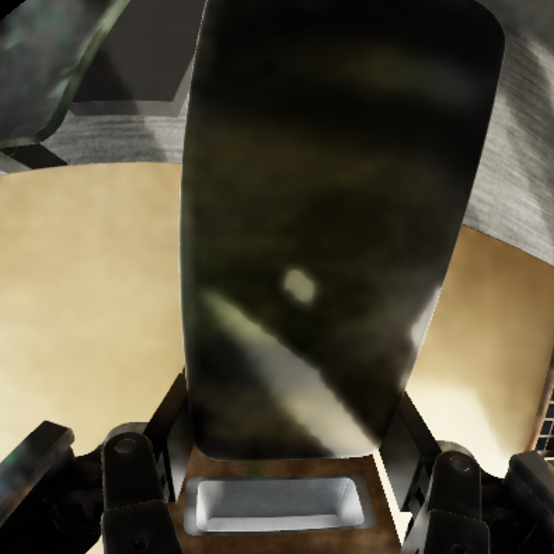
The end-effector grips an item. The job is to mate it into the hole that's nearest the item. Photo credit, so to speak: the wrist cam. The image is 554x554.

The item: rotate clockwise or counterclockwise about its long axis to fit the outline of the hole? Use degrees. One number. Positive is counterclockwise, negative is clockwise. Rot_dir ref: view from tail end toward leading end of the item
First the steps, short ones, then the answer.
Across its leading end, its midline runs from (210, 441) to (360, 439)
Matched to the hole, that would run from (210, 440) to (360, 439)
So it's rolled about 0°
=> 0
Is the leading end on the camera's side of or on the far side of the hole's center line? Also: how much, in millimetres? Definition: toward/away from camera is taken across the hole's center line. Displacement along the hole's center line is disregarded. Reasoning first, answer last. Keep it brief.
Leading end at (287, 440), hole at (279, 504)
Gap along the axis ≈ 29.7 mm
Pushed straight in, it lands at (281, 486)
Its miss has a component of 17.4 px away from the camera
Scale that way ≈ 2.03 px/mm
Offset = 17.4 / 2.03 = 8.6 mm
=> 8.6 mm to the far side
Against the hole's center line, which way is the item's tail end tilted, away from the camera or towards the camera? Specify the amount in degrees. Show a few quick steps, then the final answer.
Leading end at (287, 440)
50 mm back along its center line: (304, 315)
If it were straight, that would be at (304, 313)
The difference has a component of 1.7 px towards the camera
At about 1.75 px/mm, that's 1.7 / 1.75 = 1.0 mm
Its tail end leans asin(1.0 / 50) = 1° that way, so its leading end points away from the camera
=> 1° towards
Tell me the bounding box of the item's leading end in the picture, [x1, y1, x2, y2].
[208, 421, 366, 463]
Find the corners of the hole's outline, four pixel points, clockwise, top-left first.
(198, 480), (353, 477), (365, 524), (195, 531)
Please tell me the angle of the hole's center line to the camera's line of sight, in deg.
31
